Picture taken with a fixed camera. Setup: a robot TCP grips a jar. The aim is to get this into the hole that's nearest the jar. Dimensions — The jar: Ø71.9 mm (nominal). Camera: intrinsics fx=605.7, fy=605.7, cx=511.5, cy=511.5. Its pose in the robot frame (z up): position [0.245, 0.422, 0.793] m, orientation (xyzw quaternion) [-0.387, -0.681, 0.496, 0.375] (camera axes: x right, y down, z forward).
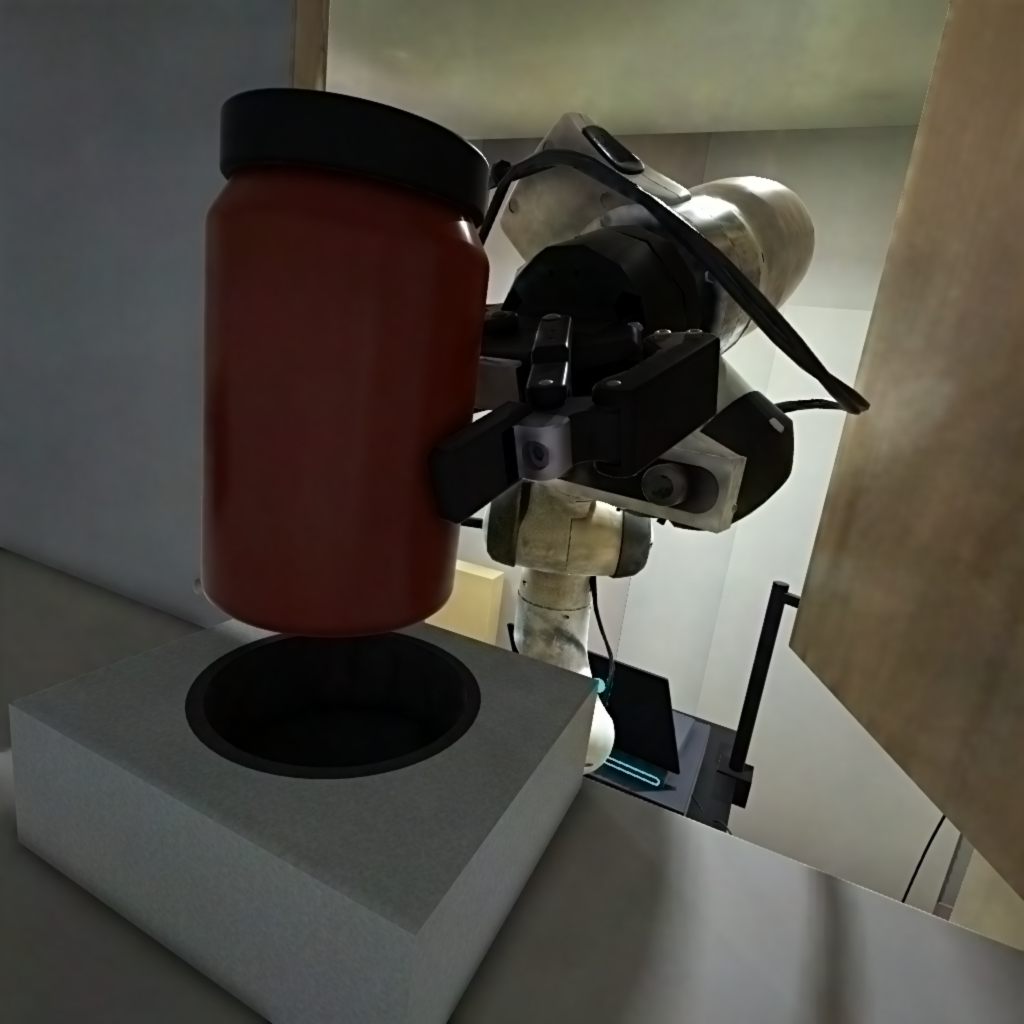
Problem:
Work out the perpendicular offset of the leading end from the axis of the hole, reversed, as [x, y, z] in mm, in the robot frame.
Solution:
[7.8, 12.0, 0.0]
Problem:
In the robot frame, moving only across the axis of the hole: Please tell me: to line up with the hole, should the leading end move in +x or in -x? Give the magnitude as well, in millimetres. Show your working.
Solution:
Move right ≈ 4.5 mm, along [-0.63, 0.78, 0.00]
Move away from the camera ≈ -13.6 mm, along [-0.78, -0.63, 0.00]
x: 4.5 × -0.63 + -13.6 × -0.78 = 7.8 mm
Answer: 7.8 mm +x
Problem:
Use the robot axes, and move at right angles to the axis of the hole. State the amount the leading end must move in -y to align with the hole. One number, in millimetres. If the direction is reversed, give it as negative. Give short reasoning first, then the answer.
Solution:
Move right ≈ 4.5 mm, along [-0.63, 0.78, 0.00]
Move away from the camera ≈ -13.6 mm, along [-0.78, -0.63, 0.00]
y: 4.5 × 0.78 + -13.6 × -0.63 = 12.1 mm
Answer: -12.1
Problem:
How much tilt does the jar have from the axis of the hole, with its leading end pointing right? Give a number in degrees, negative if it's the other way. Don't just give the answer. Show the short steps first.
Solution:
Leading end at [333, 589]
50 mm back along its center line: [344, 425]
If it were straight, that would be at [344, 425]
The difference has a component of 0.3 px right
At about 3.66 px/mm, that's 0.3 / 3.66 = 0.1 mm
Its top leans asin(0.1 / 50) = 0° that way
Answer: 0
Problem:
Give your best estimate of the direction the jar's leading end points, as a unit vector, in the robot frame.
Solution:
[0.00, 0.00, -1.00]
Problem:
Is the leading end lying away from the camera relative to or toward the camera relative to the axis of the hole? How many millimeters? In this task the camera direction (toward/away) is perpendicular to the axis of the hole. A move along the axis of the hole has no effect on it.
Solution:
13.6 mm away
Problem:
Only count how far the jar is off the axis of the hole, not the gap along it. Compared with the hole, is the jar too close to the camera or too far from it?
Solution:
Too far
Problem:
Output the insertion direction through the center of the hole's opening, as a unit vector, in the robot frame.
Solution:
[0.00, 0.00, -1.00]
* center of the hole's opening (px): [342, 686]
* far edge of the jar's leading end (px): [337, 553]
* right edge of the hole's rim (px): [465, 685]
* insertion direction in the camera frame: [-0.13, 0.97, 0.23]
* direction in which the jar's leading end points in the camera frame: [-0.13, 0.96, 0.23]
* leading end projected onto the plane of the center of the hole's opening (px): [328, 664]
